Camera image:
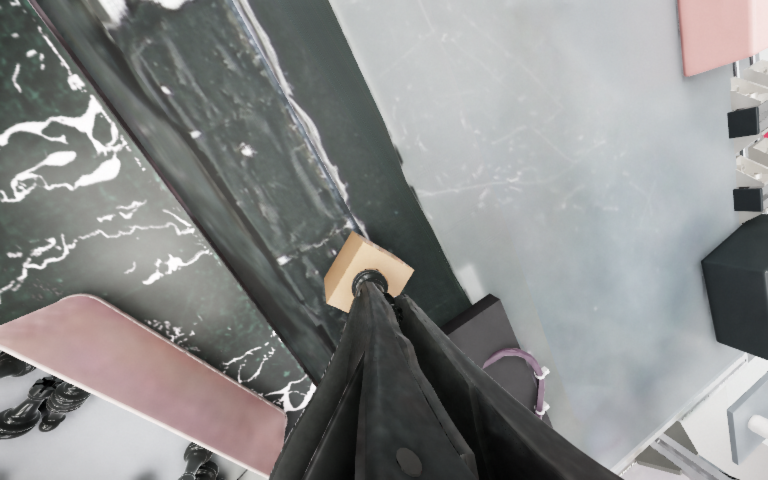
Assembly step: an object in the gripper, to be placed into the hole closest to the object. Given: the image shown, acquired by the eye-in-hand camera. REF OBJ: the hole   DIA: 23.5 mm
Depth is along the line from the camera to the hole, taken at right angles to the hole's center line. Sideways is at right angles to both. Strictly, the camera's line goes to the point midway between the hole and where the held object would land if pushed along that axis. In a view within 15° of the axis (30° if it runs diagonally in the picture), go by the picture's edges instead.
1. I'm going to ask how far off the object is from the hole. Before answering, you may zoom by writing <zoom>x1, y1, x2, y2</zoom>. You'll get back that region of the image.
<zoom>320, 210, 430, 320</zoom>
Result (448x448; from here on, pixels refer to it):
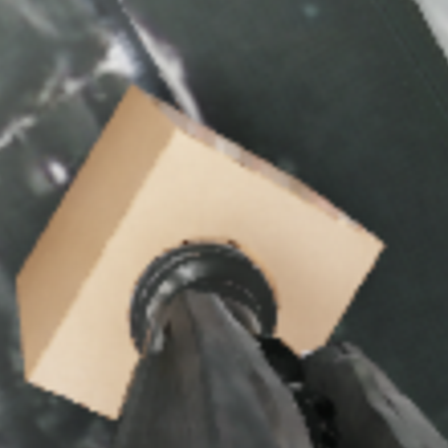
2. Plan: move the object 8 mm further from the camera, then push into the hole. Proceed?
Yes. It's already straight, so go ahead.
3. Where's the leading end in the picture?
(199, 309)
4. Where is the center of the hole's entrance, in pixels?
(204, 311)
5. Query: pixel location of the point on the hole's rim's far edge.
(240, 371)
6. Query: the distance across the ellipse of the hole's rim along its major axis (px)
156
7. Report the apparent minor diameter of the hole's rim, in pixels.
142
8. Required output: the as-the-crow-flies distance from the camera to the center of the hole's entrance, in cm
15.5 cm
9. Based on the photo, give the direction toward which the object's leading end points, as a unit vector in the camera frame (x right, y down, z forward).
[-0.27, -0.17, 0.95]
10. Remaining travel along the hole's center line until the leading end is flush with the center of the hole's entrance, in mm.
18 mm
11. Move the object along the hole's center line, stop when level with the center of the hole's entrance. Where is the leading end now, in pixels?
(175, 269)
